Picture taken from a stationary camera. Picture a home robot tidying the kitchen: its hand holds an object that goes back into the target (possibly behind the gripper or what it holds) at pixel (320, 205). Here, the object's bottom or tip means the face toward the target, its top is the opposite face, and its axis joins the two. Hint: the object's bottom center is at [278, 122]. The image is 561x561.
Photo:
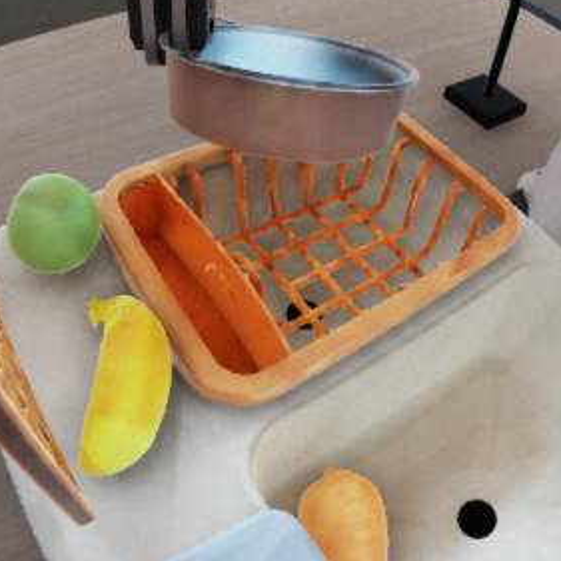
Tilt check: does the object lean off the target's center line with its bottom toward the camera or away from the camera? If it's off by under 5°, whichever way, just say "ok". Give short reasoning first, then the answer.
If it were straight, the object would be seen about 54° from end-on
It's seen about 72° from end-on
Its top leans 72 - 54 = 18° away from the camera, so its bottom points toward the camera
So: Toward

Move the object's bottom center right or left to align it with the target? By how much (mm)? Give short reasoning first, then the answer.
Bottom at [278, 122], target at [320, 205]
Gap along the axis ≈ 29.2 mm
Pushed straight in, it lands at [274, 177]
Its miss has a component of 49.1 px left
Scale that way ≈ 2.4 px/mm
Offset = 49.1 / 2.4 = 20.5 mm
So: Right, 20.5 mm

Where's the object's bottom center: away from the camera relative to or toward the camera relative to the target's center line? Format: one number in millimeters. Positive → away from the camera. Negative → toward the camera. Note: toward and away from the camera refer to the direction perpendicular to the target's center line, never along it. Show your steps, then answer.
Bottom at [278, 122], target at [320, 205]
Gap along the axis ≈ 29.2 mm
Pushed straight in, it lands at [274, 177]
Its miss has a component of 21.9 px away from the camera
Scale that way ≈ 1.64 px/mm
Offset = 21.9 / 1.64 = 13.4 mm
So: 13.4

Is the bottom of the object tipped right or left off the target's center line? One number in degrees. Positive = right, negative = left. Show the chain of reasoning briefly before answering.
Bottom at [278, 122]
20 mm back along its center line: [286, 73]
If it were straight, that would be at [282, 79]
The difference has a component of 2.5 px right
At about 2.66 px/mm, that's 2.5 / 2.66 = 0.9 mm
Its top leans asin(0.9 / 20) = 3° that way, so its bottom points left
So: -3
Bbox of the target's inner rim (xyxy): [107, 96, 520, 386]
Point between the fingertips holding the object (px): [173, 42]
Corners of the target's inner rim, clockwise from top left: [107, 188], [371, 96], [520, 220], [231, 386]
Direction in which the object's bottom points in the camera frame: [-0.14, 0.90, 0.42]
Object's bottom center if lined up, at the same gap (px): [329, 149]
